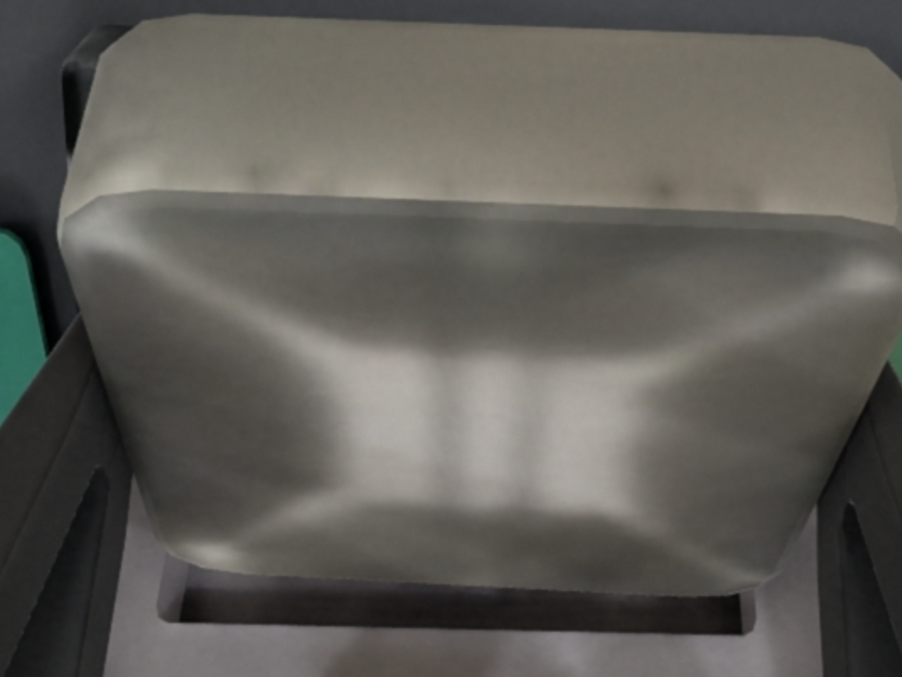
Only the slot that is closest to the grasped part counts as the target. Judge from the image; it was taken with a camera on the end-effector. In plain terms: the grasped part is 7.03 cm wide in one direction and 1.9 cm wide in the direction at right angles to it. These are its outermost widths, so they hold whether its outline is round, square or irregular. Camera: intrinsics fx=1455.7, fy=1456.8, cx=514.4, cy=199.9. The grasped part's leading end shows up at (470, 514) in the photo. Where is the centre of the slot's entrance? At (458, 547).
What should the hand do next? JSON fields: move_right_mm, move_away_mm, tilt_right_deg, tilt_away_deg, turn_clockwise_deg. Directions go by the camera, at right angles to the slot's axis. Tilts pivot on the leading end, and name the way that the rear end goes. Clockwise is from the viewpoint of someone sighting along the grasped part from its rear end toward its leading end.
{"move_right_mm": -1.7, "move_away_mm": 0.3, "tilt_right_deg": -3, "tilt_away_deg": 3, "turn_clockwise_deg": 0}

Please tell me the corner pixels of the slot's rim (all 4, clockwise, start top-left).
(182, 466), (744, 478), (758, 636), (152, 622)

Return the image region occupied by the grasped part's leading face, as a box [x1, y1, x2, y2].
[196, 429, 735, 604]

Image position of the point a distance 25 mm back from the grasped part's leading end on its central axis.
(477, 414)

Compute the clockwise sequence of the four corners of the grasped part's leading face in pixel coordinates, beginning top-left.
(221, 429), (726, 456), (735, 604), (196, 576)

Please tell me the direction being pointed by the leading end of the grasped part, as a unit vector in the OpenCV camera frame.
[-0.05, 0.59, 0.80]

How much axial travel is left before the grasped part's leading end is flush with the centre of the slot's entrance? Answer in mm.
9 mm

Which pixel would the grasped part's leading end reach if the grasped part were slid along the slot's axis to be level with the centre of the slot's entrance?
(472, 549)
